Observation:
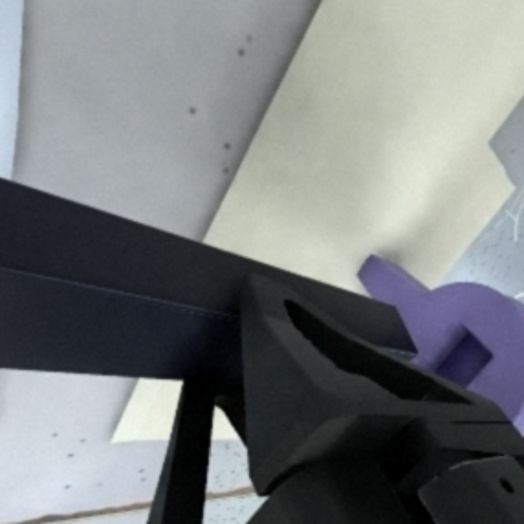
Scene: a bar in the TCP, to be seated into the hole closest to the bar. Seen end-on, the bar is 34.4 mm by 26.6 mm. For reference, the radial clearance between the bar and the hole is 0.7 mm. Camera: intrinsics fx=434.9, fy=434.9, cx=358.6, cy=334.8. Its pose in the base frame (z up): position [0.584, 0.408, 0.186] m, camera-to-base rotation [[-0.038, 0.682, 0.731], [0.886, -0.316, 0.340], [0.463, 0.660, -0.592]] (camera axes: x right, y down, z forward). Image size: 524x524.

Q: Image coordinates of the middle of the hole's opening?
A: (450,363)
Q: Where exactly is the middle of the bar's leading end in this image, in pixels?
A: (380,350)
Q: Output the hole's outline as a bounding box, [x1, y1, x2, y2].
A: [412, 317, 494, 411]
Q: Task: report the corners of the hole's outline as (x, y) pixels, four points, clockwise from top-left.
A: (456,317), (494,355), (445,411), (412,370)
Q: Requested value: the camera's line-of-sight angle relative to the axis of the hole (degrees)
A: 33°
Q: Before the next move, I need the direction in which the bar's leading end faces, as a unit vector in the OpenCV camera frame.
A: [0.65, 0.14, 0.74]
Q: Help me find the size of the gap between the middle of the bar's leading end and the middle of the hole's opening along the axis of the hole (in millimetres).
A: 34 mm
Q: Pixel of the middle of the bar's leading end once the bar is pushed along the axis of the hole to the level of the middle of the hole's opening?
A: (424,358)
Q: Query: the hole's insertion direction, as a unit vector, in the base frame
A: [0.59, 0.81, 0.00]
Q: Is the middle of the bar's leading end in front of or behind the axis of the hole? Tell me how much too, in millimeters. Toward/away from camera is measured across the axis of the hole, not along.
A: Behind, 16 mm
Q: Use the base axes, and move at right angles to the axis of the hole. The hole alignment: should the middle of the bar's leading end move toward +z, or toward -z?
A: +z
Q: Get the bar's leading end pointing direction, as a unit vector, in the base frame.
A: [0.62, 0.79, -0.05]
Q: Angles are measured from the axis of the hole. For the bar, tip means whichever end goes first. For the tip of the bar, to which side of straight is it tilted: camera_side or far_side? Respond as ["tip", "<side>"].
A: ["tip", "far_side"]
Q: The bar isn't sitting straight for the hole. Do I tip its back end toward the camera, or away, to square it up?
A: Away
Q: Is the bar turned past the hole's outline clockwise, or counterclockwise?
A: clockwise
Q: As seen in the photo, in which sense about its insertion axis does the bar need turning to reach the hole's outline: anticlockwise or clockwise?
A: anticlockwise
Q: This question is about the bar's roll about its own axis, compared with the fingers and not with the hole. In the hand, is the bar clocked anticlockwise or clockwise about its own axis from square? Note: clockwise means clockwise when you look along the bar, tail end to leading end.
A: Clockwise
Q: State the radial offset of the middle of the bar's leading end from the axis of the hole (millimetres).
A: 16 mm
